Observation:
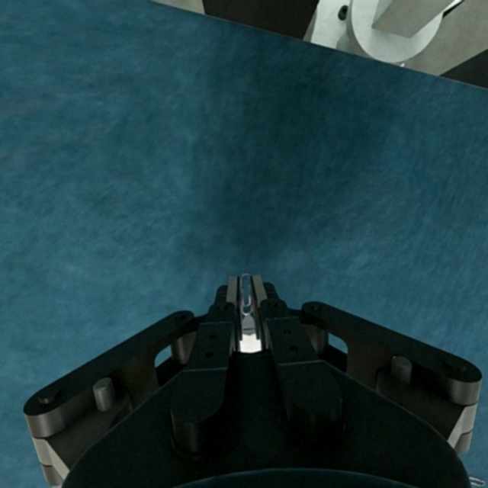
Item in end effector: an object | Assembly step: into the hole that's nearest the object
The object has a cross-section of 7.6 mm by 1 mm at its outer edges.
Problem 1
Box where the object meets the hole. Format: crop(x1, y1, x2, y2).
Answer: crop(200, 270, 300, 370)
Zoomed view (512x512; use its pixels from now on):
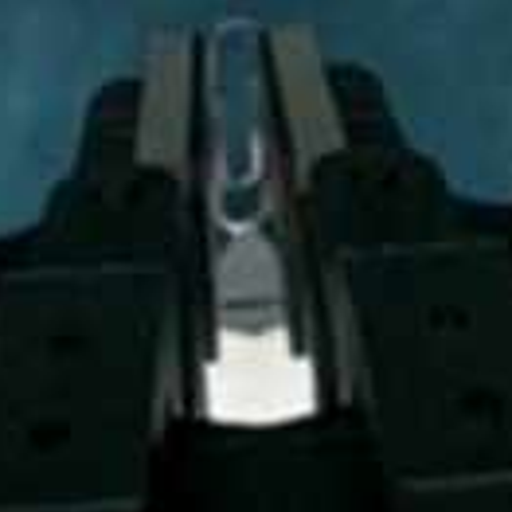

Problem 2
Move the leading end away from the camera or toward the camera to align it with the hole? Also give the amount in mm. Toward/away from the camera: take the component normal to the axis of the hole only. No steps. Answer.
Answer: 6.7 mm away

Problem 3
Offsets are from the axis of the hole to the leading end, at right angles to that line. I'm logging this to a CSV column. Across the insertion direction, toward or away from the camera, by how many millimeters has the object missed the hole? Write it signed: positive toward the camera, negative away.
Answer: 6.7

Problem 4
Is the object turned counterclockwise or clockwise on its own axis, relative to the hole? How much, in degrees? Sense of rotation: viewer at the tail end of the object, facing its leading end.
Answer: Can't tell exactly from this view: probably between 2° clockwise and 27° counterclockwise. A closer look or another angle would help.

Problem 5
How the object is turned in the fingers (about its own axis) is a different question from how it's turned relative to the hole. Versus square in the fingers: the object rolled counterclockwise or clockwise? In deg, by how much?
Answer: Hard to tell from this view: probably between 12° clockwise and 17° counterclockwise. A closer look or another angle would help.

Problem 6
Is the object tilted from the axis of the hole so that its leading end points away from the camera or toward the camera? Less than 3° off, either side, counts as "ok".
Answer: ok

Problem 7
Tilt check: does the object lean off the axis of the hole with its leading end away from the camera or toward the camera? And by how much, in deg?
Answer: 0°

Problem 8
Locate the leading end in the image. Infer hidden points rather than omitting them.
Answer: x=244, y=231

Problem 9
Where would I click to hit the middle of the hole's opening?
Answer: x=253, y=303

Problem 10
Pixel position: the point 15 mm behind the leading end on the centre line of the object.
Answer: x=237, y=123

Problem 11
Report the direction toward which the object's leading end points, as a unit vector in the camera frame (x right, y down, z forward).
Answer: [0.06, 0.97, 0.24]

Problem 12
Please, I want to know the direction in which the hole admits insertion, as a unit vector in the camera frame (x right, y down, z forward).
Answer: [0.08, 0.97, 0.23]

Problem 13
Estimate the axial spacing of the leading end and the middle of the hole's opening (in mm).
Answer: 14.8

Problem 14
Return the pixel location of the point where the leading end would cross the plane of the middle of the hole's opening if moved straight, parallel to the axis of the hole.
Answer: x=252, y=332
